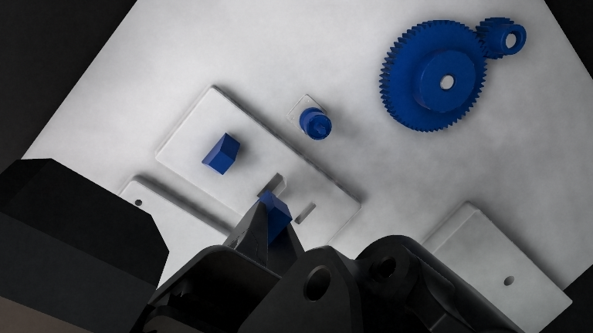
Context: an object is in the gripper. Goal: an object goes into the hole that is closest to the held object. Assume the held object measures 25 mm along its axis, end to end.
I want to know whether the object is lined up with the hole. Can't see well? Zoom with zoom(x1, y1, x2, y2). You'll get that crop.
zoom(220, 150, 320, 250)
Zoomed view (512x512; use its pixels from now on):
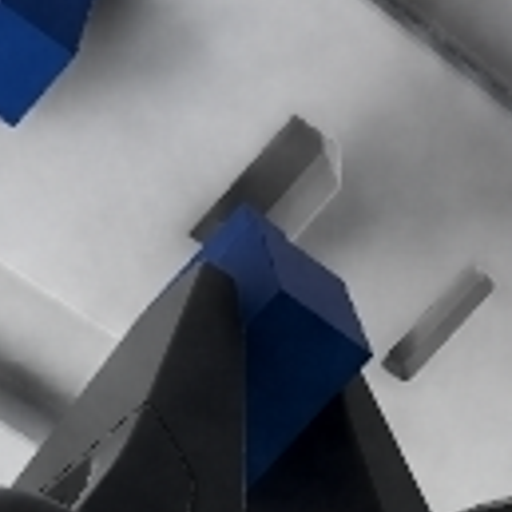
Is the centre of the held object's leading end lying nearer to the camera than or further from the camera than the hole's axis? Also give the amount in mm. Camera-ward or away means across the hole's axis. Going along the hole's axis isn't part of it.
further, 2 mm
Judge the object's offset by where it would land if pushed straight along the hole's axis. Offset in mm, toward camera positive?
-2 mm
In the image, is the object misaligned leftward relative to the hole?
Yes
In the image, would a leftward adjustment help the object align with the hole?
No
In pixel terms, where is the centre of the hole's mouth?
(274, 198)
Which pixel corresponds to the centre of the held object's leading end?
(221, 276)
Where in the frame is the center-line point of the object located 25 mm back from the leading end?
(255, 397)
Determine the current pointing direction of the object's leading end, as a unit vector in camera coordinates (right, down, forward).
[-0.22, -0.38, 0.90]
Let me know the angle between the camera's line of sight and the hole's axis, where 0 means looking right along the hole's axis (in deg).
27°
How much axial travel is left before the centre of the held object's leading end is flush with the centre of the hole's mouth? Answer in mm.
9 mm
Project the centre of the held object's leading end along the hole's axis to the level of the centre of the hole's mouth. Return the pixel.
(211, 238)
